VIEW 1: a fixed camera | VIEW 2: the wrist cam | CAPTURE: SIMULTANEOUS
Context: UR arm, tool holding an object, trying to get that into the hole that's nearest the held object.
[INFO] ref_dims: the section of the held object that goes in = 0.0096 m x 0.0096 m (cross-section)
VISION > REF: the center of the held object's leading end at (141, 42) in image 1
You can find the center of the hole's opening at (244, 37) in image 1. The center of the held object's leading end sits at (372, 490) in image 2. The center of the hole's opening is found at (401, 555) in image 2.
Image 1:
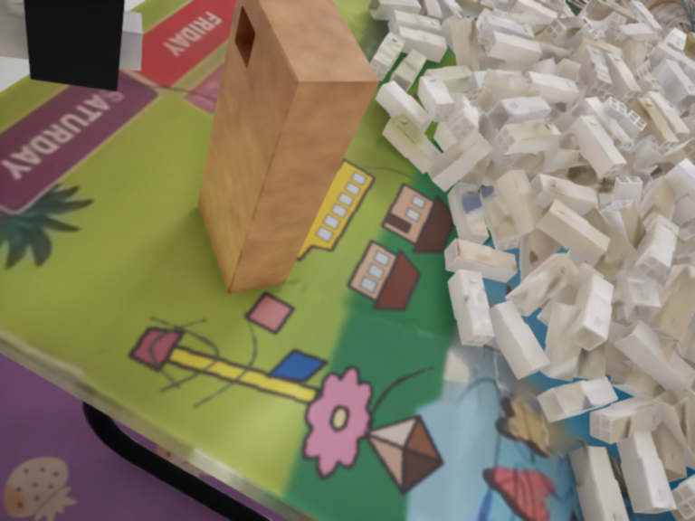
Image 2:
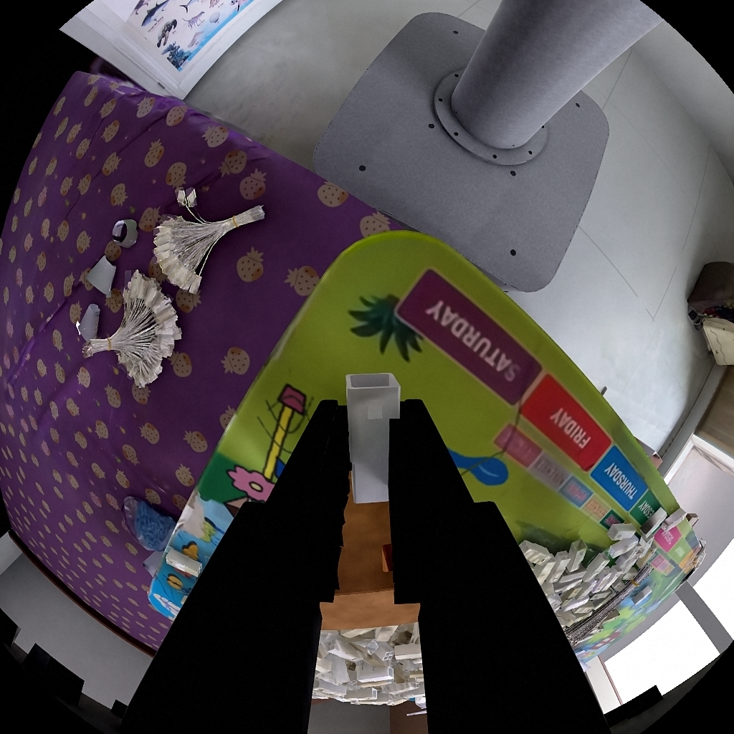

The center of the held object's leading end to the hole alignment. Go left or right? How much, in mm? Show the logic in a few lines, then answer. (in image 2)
Leading end at (372, 490), hole at (401, 555)
Gap along the axis ≈ 24.2 mm
Pushed straight in, it lands at (389, 558)
Its miss has a component of 11.9 px left
Scale that way ≈ 3.77 px/mm
Offset = 11.9 / 3.77 = 3.2 mm
Final answer: 3.2 mm right

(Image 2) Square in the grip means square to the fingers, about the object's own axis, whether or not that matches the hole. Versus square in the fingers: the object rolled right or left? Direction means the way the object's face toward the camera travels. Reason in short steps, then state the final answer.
Across its leading end, its midline runs from (352, 491) to (391, 488)
Square in the fingers, that would run from (352, 490) to (391, 490)
So it's rolled about 7° right
Final answer: right

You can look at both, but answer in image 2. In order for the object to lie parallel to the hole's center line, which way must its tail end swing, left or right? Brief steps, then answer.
Leading end at (372, 490)
20 mm back along its center line: (371, 409)
If it were straight, that would be at (353, 410)
The difference has a component of 18.6 px right
At about 5.03 px/mm, that's 18.6 / 5.03 = 3.7 mm
Its tail end leans asin(3.7 / 20) = 11° that way, so its leading end points left
Final answer: left

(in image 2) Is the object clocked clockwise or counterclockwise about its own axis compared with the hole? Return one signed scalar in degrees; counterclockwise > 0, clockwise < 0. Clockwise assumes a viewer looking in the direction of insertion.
6
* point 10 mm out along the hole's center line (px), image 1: (202, 36)
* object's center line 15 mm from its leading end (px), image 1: (62, 30)
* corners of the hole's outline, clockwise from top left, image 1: (242, 4), (255, 33), (247, 69), (234, 41)
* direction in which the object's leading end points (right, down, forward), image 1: [0.92, 0.00, 0.39]
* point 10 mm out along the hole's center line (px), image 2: (395, 530)
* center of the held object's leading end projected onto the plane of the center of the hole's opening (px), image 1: (249, 45)
